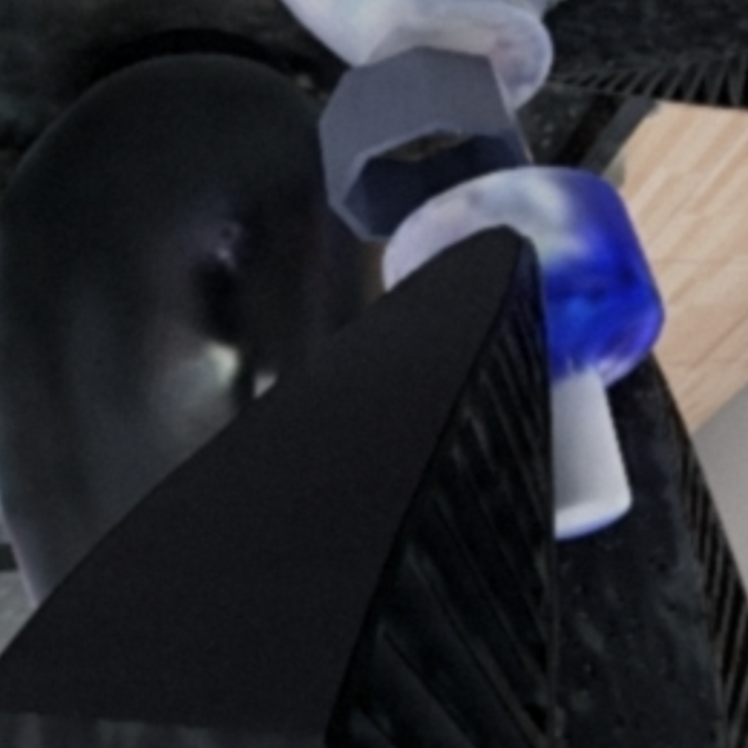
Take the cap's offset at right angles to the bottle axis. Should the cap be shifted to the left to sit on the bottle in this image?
Yes

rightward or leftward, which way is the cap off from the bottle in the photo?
rightward

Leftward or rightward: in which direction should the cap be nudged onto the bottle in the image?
Leftward

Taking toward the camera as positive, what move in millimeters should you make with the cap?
7.1 mm
